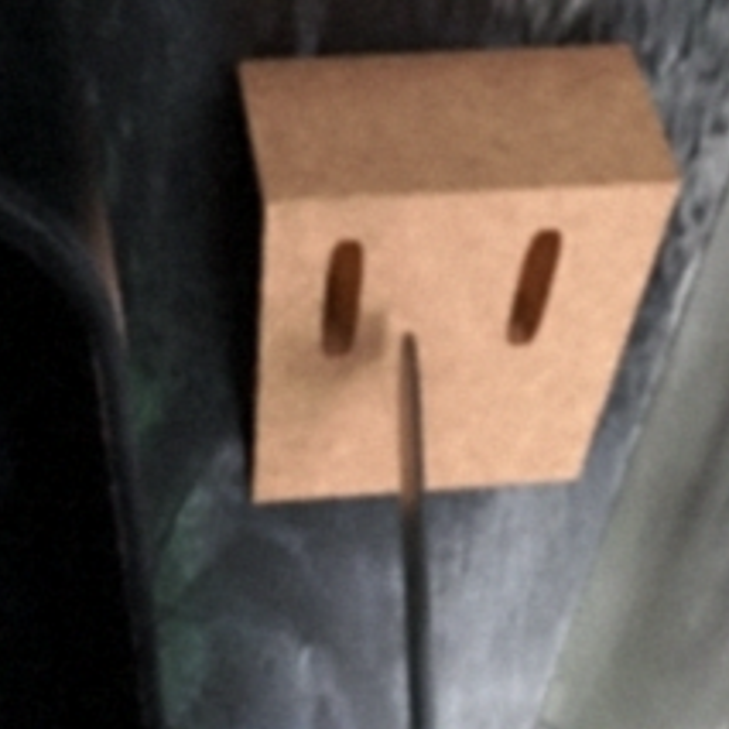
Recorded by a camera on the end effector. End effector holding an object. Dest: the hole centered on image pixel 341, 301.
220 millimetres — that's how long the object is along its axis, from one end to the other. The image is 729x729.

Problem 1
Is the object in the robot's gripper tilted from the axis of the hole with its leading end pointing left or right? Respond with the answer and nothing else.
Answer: right

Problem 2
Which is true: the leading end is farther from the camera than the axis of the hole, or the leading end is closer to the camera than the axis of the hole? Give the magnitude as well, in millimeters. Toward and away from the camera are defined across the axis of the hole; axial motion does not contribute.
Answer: 9 mm farther

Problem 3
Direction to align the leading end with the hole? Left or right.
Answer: left

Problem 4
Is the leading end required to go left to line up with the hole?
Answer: yes

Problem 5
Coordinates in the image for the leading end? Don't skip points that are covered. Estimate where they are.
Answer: (405, 346)

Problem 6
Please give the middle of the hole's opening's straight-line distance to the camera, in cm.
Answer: 26.1 cm

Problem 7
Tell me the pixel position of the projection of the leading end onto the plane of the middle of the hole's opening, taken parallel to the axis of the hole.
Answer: (400, 323)
